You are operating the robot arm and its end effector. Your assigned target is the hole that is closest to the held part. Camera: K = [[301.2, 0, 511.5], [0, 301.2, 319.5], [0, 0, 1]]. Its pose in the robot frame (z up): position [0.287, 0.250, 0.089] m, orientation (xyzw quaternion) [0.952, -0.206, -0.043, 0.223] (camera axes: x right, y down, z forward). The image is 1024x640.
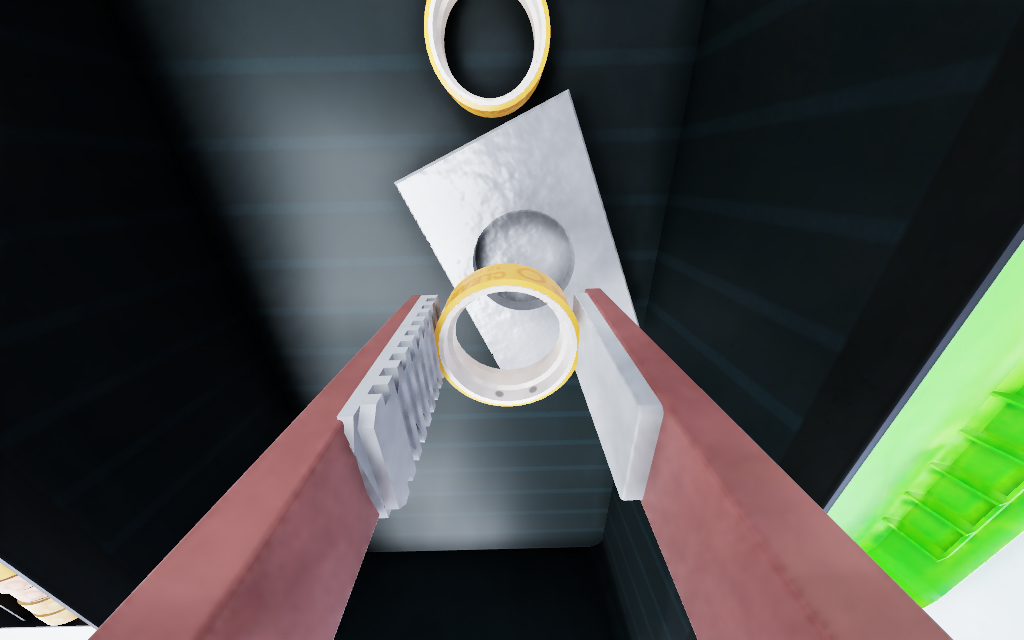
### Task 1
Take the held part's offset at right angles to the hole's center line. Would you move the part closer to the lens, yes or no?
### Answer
Yes

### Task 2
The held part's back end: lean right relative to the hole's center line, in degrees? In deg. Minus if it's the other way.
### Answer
0

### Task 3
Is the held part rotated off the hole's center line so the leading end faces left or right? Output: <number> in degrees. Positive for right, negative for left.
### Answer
0
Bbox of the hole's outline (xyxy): [472, 210, 574, 310]
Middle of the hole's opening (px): (523, 263)
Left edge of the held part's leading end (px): (444, 329)

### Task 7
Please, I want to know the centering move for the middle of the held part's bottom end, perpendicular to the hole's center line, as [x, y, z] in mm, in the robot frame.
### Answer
[8.5, 5.1, 0.0]
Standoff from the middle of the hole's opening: 31 mm
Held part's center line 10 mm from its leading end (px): (507, 343)

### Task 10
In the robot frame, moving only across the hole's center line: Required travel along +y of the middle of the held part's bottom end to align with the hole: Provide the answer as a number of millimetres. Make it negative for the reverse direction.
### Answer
+5
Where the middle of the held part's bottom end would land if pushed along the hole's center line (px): (507, 286)
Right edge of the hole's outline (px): (574, 260)
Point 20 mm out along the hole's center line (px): (527, 282)
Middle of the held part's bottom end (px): (507, 324)
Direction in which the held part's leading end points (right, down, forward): [-0.02, -0.44, 0.90]

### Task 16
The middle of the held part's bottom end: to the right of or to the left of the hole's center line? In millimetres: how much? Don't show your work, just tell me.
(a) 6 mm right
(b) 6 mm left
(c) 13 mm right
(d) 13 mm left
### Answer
b

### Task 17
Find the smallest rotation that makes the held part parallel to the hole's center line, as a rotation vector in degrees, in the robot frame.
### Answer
[0, 0, 0]
